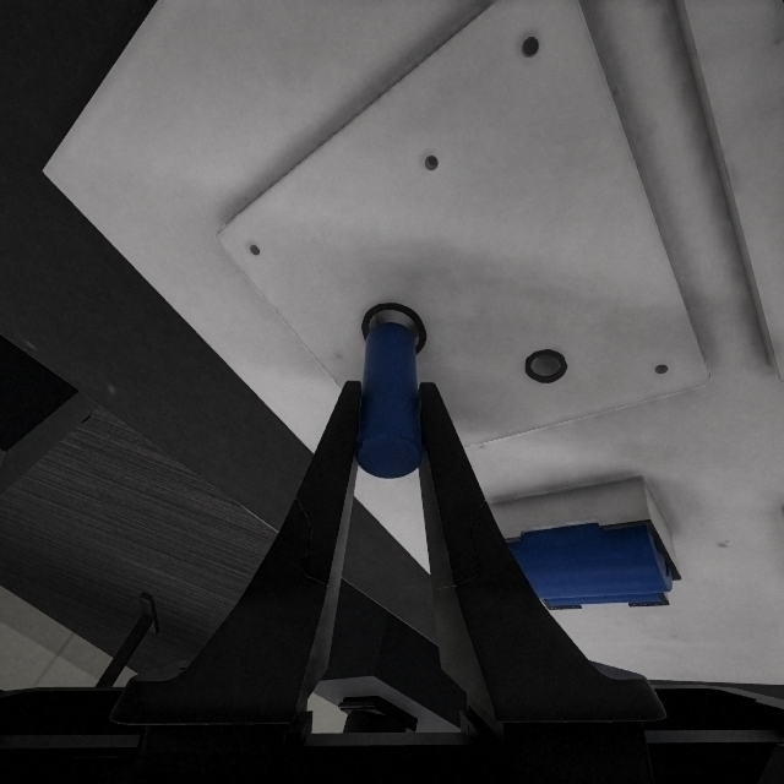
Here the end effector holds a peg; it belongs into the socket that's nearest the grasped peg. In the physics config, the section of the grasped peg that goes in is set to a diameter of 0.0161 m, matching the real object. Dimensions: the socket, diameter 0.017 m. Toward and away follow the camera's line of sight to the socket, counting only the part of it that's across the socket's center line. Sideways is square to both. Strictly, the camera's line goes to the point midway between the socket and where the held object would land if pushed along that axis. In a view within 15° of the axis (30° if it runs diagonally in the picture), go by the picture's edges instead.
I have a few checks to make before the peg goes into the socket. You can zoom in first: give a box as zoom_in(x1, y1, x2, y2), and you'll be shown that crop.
zoom_in(240, 280, 480, 520)
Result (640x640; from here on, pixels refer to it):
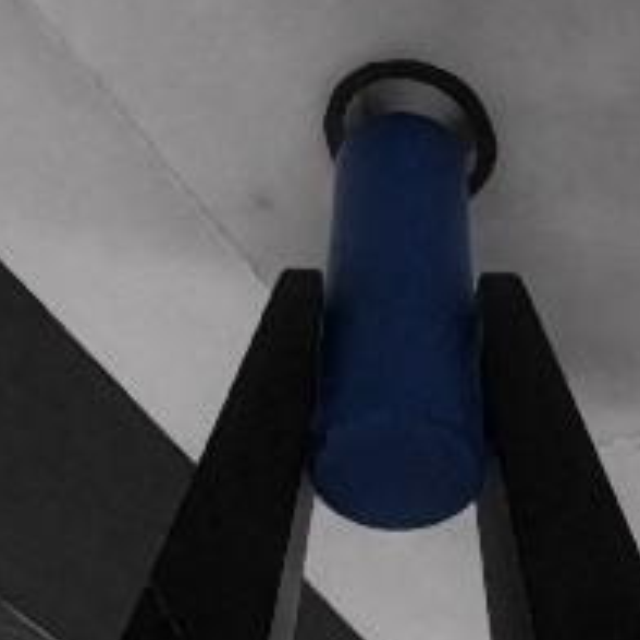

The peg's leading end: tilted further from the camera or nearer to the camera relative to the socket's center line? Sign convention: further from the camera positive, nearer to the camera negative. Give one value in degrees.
6

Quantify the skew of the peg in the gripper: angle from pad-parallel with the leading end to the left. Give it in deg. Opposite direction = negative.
-1

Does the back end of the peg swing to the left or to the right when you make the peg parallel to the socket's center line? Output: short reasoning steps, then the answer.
Leading end at (401, 166)
30 mm back along its center line: (399, 331)
If it were straight, that would be at (327, 328)
The difference has a component of 66.6 px to the right
At about 9.7 px/mm, that's 66.6 / 9.7 = 6.9 mm
Its back end leans asin(6.9 / 30) = 13° that way, so its leading end points to the left
Answer: left

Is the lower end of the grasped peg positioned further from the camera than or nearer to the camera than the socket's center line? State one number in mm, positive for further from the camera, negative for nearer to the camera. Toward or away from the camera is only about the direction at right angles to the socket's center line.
1.7

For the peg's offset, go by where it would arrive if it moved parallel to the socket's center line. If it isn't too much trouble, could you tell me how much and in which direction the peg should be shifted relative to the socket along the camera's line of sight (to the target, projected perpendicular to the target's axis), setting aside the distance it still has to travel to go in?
1.7 mm toward the camera
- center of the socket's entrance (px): (408, 140)
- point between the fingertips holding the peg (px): (387, 289)
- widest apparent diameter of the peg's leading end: 131 px
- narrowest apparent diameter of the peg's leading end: 110 px
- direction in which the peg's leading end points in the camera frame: [0.00, -0.64, 0.77]
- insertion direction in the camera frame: [0.25, -0.63, 0.73]
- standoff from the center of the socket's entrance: 3.3 mm
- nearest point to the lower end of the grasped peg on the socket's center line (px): (402, 155)
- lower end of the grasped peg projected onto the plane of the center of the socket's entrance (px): (407, 151)
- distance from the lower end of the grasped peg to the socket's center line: 1.7 mm
